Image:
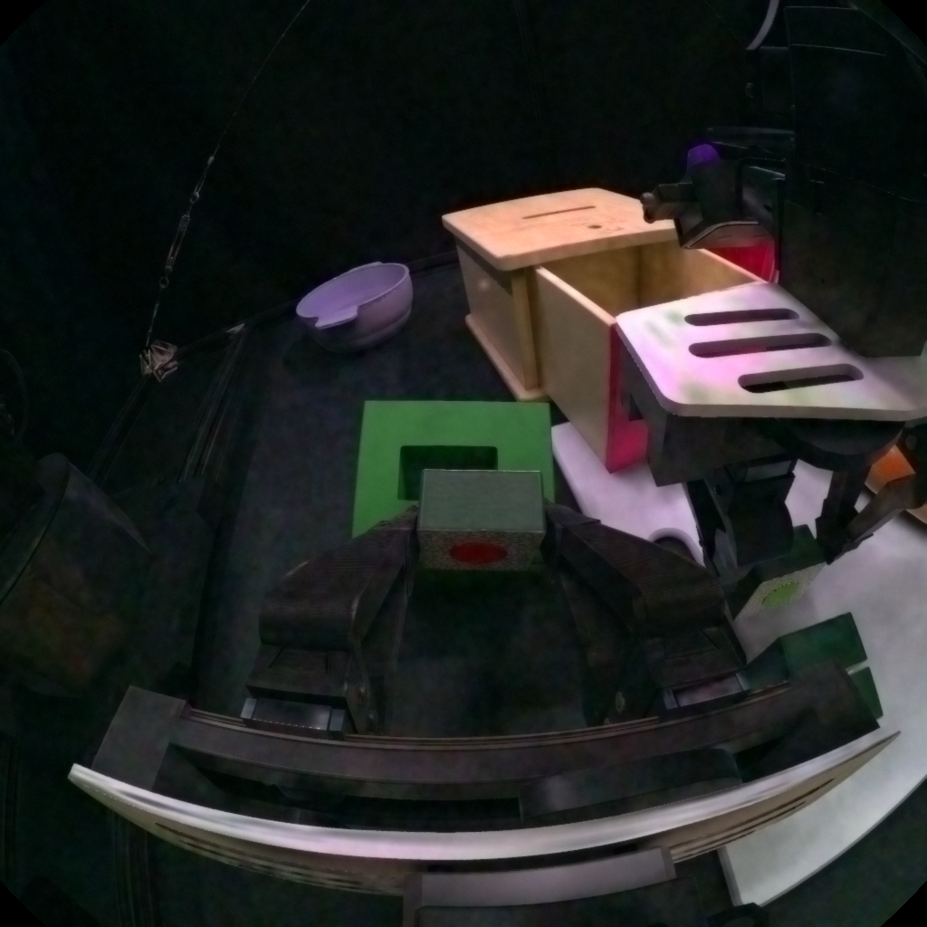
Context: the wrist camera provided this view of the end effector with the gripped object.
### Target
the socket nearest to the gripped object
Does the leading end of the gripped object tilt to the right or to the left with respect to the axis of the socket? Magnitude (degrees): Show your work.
Leading end at (476, 542)
30 mm back along its center line: (479, 508)
If it were straight, that would be at (478, 529)
The difference has a component of 0.7 px to the right
At about 3.33 px/mm, that's 0.7 / 3.33 = 0.2 mm
Its back end leans asin(0.2 / 30) = 0° that way
Answer: 0°
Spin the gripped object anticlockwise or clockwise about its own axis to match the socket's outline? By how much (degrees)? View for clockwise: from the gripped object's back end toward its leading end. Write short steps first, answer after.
Across its leading end, its midline runs from (425, 541) to (526, 543)
Matched to the socket, that would run from (425, 541) to (526, 542)
So it's rolled about 0°
Answer: 0°
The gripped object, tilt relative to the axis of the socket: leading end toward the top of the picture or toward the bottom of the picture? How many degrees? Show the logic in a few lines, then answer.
Leading end at (476, 542)
30 mm back along its center line: (479, 508)
If it were straight, that would be at (478, 529)
The difference has a component of 20.9 px toward the top of the picture
At about 3.27 px/mm, that's 20.9 / 3.27 = 6.4 mm
Its back end leans asin(6.4 / 30) = 12° that way, so its leading end points toward the bottom of the picture
Answer: 12° down
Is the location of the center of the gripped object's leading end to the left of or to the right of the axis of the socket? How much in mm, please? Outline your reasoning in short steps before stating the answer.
Leading end at (476, 542), socket at (448, 473)
Gap along the axis ≈ 3.0 mm
Pushed straight in, it lands at (475, 543)
Its miss has a component of 27.8 px to the right
Scale that way ≈ 2.64 px/mm
Offset = 27.8 / 2.64 = 10.5 mm
Answer: 10.5 mm right
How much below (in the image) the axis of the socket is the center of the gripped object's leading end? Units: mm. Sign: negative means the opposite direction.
27.5
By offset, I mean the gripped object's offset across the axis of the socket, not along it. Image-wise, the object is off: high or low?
Low
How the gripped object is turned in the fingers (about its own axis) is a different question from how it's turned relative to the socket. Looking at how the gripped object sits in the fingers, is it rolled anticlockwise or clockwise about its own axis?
clockwise
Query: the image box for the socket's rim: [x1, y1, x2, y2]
[397, 444, 498, 502]
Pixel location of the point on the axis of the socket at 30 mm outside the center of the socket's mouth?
(444, 446)
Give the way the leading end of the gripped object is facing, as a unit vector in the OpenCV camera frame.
[-0.01, 0.51, 0.86]
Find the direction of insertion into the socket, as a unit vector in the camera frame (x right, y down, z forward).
[0.00, 0.31, 0.95]
